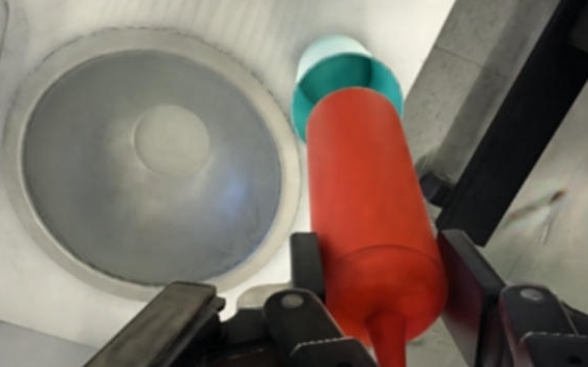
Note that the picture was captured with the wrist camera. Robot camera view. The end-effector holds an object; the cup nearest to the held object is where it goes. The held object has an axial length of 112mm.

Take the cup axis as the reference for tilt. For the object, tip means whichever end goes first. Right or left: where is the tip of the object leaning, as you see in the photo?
right
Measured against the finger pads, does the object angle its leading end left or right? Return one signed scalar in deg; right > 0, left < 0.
+1
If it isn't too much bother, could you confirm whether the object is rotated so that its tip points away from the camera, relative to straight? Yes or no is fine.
No
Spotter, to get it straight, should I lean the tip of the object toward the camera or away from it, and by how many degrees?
Away from the camera, 12°
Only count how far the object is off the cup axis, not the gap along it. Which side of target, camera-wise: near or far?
Near.
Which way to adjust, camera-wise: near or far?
Far.
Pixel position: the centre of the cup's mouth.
[347, 109]
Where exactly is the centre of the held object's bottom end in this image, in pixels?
[352, 128]
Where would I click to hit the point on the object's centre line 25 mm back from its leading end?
[359, 167]
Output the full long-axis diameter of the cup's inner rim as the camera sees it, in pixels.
110
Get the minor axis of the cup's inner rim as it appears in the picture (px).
104
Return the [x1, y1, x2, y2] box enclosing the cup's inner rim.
[292, 54, 401, 161]
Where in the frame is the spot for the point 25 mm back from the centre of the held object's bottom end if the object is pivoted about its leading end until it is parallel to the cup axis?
[360, 152]
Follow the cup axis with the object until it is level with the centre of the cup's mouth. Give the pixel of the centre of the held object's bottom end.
[342, 96]
